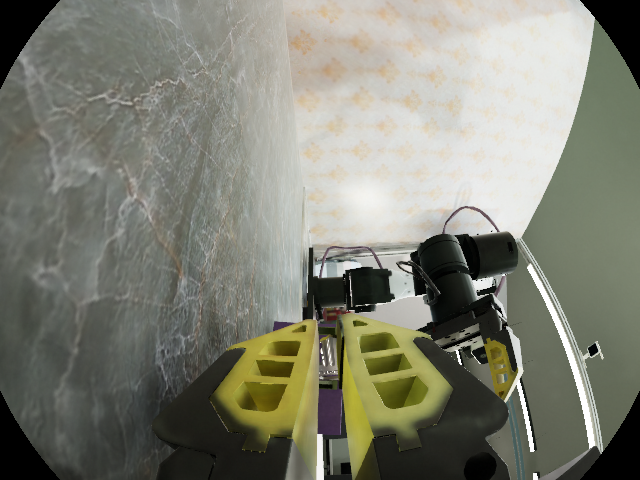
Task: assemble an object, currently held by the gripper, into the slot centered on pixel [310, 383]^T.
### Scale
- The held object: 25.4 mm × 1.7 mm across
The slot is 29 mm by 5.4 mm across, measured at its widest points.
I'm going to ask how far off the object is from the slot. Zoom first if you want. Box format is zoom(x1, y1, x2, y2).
zoom(260, 300, 420, 460)
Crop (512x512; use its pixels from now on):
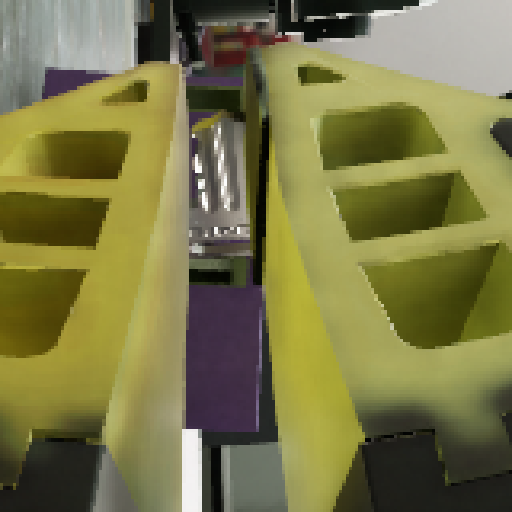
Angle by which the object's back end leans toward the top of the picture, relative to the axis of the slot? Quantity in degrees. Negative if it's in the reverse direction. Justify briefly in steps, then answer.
Leading end at x=234, y=252
50 mm back along its center line: x=221, y=119
If it were straight, that would be at x=231, y=192
The difference has a component of 74.4 px toward the top of the picture
At about 7.68 px/mm, that's 74.4 / 7.68 = 9.7 mm
Its back end leans asin(9.7 / 50) = 11° that way, so its leading end points toward the bottom of the picture
Final answer: 11
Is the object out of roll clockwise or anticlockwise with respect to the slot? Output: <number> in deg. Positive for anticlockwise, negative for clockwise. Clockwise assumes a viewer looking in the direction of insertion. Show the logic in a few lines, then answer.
Across its leading end, its midline runs from x=178, y=255 to x=290, y=247
Matched to the slot, that would run from x=178, y=250 to x=291, y=252
So it's rolled about 6° anticlockwise
Final answer: 6
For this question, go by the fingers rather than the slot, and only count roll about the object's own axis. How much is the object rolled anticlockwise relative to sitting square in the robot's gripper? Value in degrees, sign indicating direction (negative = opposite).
1
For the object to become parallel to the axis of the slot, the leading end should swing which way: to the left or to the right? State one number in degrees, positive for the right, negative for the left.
-1
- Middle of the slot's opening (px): x=162, y=268
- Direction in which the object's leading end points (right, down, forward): [0.08, 0.79, 0.61]
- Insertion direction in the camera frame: [0.06, 0.66, 0.75]
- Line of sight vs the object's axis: 20°
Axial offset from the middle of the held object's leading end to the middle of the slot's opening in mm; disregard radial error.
Hard to tell when looking along the axis: probably 11 to 29 mm. A side view would settle it.
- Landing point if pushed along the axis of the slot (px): x=235, y=269
